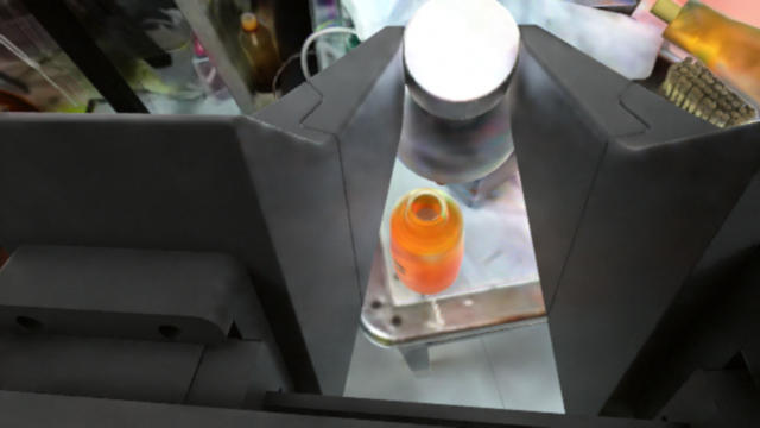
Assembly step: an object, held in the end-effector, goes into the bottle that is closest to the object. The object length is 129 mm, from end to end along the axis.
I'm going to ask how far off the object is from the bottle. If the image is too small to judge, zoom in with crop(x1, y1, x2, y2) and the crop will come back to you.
crop(380, 130, 500, 250)
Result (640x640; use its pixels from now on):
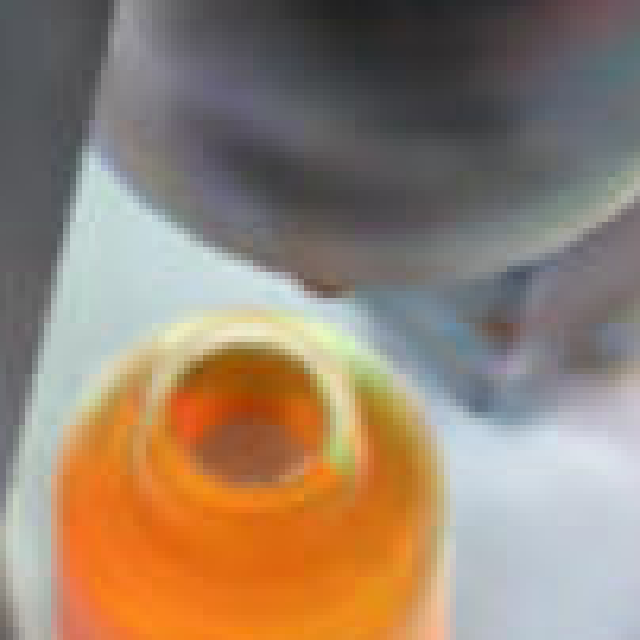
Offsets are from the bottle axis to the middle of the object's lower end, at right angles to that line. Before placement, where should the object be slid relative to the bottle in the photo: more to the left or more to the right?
It should be slid more to the left.
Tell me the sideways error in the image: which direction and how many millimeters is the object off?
Right, 6.5 mm
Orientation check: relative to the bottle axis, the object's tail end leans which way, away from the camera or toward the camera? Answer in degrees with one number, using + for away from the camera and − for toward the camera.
-15
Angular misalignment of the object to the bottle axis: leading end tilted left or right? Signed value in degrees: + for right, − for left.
0
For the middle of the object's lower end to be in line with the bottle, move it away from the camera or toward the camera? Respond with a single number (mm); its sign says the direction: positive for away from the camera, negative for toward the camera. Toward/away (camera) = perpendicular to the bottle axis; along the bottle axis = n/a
0.3
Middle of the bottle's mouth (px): (250, 413)
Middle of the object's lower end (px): (328, 262)
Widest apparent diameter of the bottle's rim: 152 px
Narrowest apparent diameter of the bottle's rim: 138 px
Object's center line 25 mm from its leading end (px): (334, 193)
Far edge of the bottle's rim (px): (253, 343)
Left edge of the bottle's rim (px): (173, 410)
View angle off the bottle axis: 23 deg
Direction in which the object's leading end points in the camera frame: [0.11, 0.13, 0.99]
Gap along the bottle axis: 33.4 mm
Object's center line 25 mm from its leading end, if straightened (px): (338, 114)
